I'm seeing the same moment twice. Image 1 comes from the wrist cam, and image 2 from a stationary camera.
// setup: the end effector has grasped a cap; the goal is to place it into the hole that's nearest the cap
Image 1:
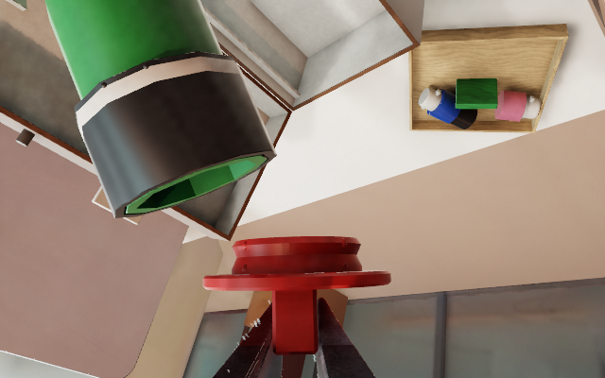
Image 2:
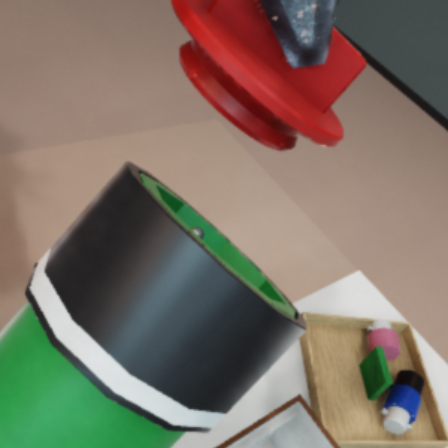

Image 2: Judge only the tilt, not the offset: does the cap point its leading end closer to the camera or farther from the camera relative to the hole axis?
Farther
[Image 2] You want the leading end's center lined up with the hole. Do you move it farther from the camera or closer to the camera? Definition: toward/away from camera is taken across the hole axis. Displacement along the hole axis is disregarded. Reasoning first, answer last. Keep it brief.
Image 2: leading end at (237, 101), hole at (222, 245)
Image 1: leading end at (296, 241), hole at (199, 185)
Let g be the gap along the axis, d the offset away from image 2's camera, and s the offset to the right in image 2
s ≈ -22.7 mm
In image 2 it looks 33.1 mm out along the axis: 1.0 g + 0.09 d + 0.01 s = 33.1
In image 1 it looks 21.6 mm across the axis (right is positive): 1.0 d - 0.02 s = 21.6
Solving: g = 31.4 mm, d = 21.1 mm
Final answer: Closer
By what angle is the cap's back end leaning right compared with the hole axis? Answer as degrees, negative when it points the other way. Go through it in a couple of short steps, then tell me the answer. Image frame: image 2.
Leading end at (237, 101)
10 mm back along its center line: (259, 73)
If it were straight, that would be at (261, 75)
The difference has a component of 1.5 px left
At about 3.74 px/mm, that's 1.5 / 3.74 = 0.4 mm
Its back end leans asin(0.4 / 10) = 2° that way, so its leading end points right
Final answer: -2
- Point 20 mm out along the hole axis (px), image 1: (220, 236)
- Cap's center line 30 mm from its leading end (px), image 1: (298, 338)
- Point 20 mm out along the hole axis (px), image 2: (275, 188)
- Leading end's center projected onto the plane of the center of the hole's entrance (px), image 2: (164, 184)
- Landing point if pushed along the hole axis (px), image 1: (258, 151)
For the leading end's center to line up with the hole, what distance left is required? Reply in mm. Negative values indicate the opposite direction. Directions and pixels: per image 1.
23.2
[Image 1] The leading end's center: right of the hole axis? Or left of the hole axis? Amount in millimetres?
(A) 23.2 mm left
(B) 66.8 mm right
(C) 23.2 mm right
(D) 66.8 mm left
C
